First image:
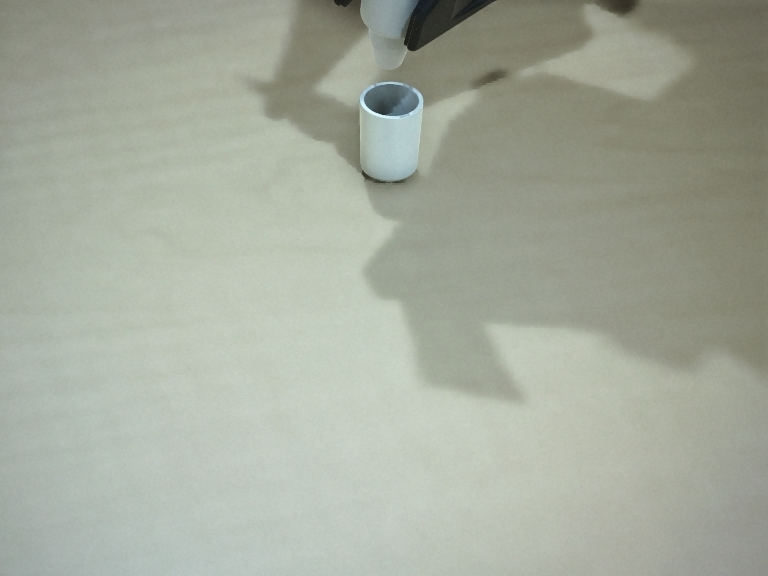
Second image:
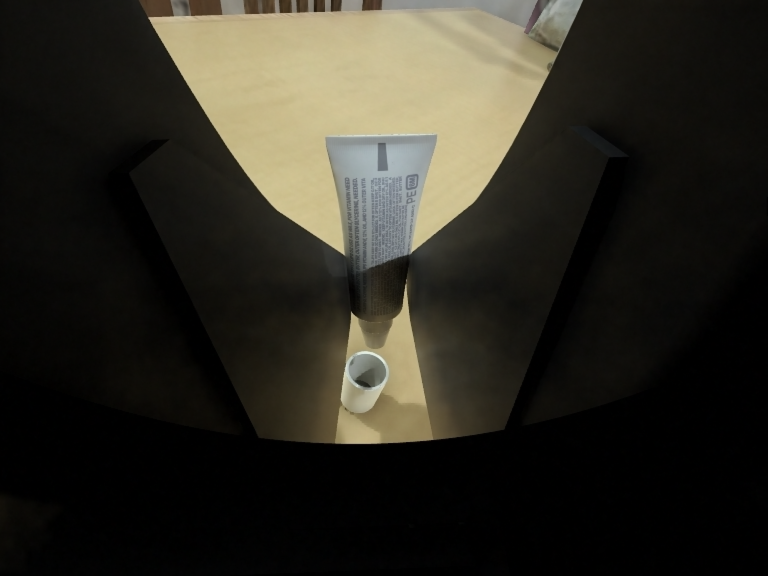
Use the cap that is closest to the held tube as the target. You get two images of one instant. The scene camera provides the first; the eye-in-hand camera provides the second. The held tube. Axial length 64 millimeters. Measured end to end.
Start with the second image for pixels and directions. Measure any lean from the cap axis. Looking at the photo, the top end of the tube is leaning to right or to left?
left
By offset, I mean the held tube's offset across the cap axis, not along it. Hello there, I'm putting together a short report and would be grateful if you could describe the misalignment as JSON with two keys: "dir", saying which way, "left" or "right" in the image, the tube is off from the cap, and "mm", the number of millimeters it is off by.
{"dir": "left", "mm": 0.9}
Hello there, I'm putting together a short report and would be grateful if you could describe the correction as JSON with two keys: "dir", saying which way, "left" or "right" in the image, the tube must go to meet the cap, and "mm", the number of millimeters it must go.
{"dir": "right", "mm": 0.9}
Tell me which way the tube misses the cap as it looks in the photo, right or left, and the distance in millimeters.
Left, 0.9 millimeters
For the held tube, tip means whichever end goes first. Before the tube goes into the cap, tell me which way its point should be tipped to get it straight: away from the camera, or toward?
Away
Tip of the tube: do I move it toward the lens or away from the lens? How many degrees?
Away from the lens, 6°
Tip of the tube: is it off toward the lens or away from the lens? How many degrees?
Toward the lens, 6°
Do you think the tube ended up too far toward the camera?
No
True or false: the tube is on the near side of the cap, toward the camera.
False
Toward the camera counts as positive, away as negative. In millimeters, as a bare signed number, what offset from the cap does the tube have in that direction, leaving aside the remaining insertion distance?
-2.4
